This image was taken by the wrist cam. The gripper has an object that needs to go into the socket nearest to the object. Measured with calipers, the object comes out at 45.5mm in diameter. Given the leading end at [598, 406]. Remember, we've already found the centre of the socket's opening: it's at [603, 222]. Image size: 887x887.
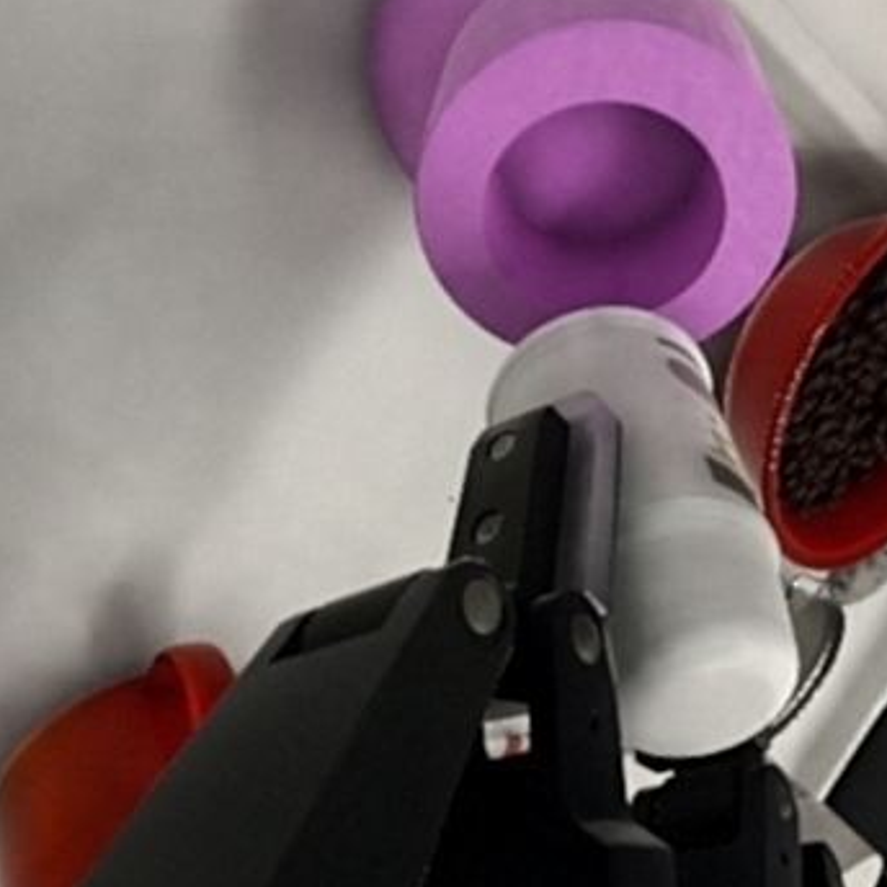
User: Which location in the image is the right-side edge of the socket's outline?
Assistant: [726, 216]
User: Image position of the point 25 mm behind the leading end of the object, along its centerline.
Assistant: [627, 487]
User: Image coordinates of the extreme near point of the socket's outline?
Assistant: [599, 100]
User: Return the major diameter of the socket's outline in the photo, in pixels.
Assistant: 245 px
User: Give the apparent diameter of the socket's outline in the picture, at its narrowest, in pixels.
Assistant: 218 px
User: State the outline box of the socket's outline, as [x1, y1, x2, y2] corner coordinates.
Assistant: [481, 101, 726, 320]
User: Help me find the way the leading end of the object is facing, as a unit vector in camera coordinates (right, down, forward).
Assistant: [-0.18, -0.60, 0.78]
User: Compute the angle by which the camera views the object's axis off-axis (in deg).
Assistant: 37°
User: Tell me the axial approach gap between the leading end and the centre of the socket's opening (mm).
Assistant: 19 mm
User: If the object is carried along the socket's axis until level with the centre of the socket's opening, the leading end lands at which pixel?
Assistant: [596, 346]
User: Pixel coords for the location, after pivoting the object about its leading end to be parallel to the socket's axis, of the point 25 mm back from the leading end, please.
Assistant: [600, 500]
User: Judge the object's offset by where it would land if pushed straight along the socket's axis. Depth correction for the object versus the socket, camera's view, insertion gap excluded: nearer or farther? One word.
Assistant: nearer
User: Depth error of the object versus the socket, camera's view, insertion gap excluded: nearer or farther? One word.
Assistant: farther
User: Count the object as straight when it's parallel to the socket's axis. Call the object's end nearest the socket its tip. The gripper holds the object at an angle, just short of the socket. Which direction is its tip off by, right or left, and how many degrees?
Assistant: Left, 11 degrees
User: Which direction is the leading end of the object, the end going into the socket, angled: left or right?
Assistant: left
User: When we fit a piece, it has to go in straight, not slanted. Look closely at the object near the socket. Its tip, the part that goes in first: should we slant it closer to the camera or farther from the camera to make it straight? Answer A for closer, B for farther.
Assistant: A
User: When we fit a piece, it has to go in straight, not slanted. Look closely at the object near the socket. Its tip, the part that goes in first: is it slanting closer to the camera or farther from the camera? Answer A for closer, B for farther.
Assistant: B
